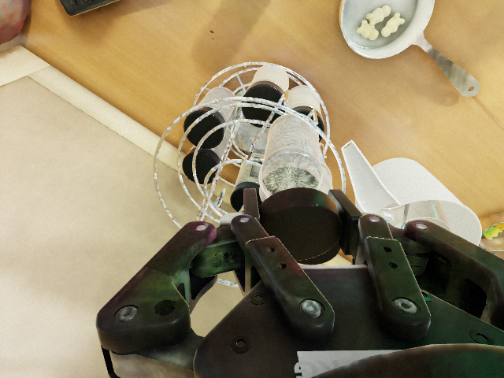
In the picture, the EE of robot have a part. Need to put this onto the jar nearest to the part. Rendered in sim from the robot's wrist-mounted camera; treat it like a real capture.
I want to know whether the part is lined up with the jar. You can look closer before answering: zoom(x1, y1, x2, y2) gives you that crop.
zoom(210, 70, 420, 280)
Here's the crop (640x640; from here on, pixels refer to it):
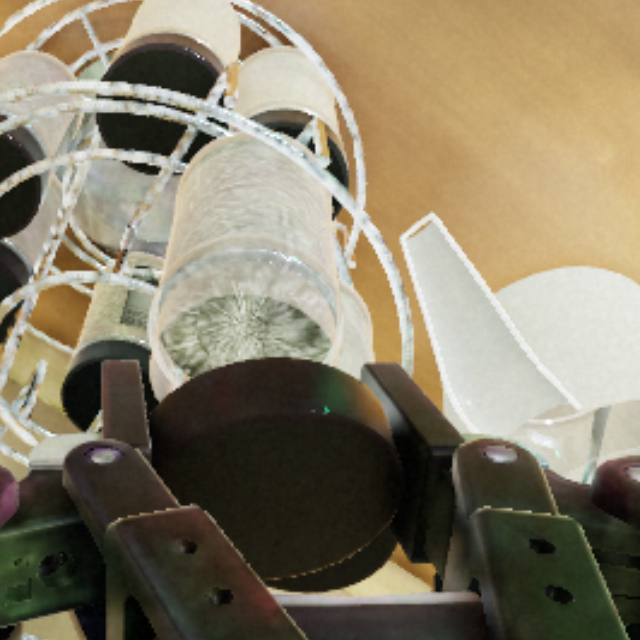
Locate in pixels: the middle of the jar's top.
x=245, y=337
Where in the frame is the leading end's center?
x=260, y=449
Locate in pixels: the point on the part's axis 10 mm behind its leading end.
x=269, y=492
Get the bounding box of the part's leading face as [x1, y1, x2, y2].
[135, 355, 386, 527]
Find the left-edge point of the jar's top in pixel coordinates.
x=147, y=334
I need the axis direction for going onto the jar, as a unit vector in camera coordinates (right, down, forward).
[0.14, -0.57, 0.81]
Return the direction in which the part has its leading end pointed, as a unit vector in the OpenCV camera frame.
[-0.03, -0.66, 0.75]
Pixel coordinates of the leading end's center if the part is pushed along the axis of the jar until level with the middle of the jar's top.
x=264, y=317
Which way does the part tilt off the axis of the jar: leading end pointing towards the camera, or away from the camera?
towards
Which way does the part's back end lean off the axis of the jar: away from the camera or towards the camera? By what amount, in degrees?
away, 7 degrees
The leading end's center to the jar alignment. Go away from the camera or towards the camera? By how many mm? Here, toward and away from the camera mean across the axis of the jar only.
away, 5.6 mm
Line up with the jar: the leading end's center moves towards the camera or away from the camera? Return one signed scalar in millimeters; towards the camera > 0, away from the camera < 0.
-5.6
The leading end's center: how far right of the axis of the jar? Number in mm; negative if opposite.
4.0
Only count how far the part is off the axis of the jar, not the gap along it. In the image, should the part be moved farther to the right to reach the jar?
No
